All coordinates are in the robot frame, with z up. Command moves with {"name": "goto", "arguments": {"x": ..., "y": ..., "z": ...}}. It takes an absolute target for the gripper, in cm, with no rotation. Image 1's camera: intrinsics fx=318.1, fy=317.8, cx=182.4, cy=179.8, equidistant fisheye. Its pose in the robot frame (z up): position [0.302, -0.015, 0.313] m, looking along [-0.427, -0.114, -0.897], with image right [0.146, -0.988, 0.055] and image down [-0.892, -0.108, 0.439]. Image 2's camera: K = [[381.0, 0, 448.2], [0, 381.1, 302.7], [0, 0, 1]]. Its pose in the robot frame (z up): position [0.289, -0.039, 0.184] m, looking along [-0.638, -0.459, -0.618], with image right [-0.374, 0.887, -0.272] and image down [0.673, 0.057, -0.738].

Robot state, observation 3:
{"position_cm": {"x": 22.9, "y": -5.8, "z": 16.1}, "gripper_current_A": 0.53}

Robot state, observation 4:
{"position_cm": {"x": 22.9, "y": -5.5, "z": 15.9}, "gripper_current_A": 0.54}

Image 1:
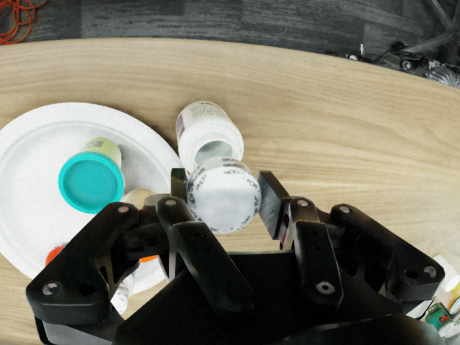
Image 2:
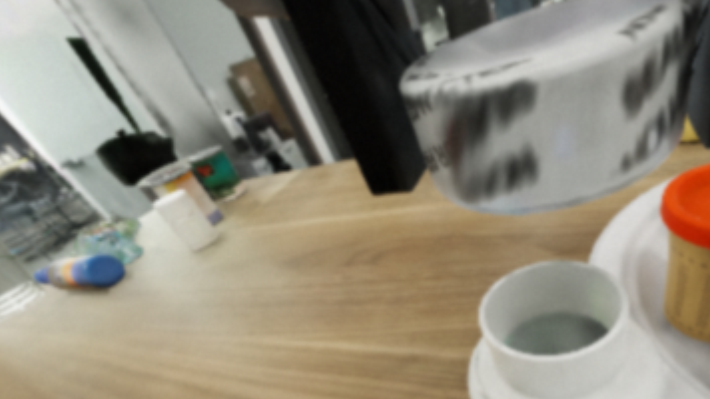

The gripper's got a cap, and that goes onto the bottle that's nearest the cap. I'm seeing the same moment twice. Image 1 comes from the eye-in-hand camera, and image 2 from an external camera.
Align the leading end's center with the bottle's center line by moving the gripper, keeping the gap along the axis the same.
{"name": "goto", "arguments": {"x": 23.2, "y": -5.7, "z": 15.9}}
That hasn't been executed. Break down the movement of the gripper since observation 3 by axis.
{"x": 0.0, "y": 0.3, "z": -0.2}
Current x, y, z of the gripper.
{"x": 22.9, "y": -5.5, "z": 15.9}
